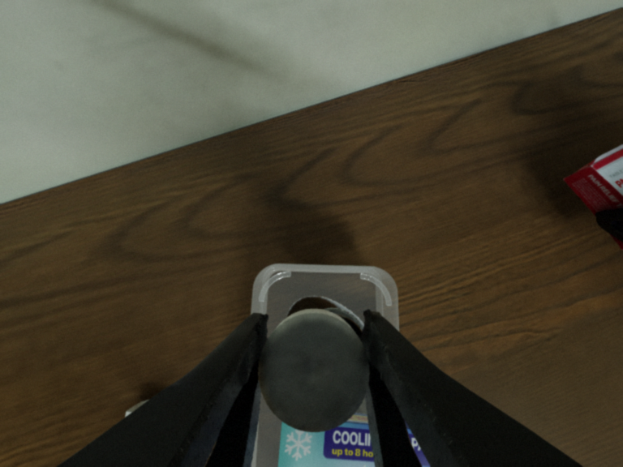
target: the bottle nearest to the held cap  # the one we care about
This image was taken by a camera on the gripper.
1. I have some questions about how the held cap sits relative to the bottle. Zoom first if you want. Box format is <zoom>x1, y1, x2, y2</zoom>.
<zoom>230, 250, 410, 430</zoom>
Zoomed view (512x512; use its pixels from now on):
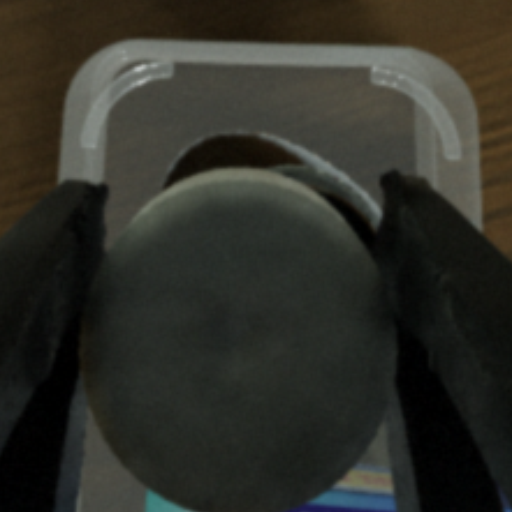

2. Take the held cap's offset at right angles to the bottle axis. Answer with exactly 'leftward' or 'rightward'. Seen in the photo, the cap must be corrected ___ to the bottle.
rightward

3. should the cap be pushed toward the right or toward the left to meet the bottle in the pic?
toward the right

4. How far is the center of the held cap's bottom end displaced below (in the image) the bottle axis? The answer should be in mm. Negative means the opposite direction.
-0.3

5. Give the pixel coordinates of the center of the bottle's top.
[298, 282]

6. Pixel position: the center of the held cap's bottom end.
[238, 308]

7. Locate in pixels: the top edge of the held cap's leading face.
[238, 167]

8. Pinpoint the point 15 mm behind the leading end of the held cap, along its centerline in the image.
[238, 345]

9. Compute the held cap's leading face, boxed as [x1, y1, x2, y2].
[101, 167, 376, 459]

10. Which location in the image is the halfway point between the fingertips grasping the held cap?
[237, 219]

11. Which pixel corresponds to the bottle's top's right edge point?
[392, 282]

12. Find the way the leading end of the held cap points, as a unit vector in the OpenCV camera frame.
[0.01, 0.19, 0.98]

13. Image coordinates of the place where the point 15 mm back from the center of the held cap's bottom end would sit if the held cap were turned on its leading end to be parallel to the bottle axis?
[238, 339]

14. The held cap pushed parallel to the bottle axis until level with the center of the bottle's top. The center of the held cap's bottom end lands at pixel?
[239, 279]

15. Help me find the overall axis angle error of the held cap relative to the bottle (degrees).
2°
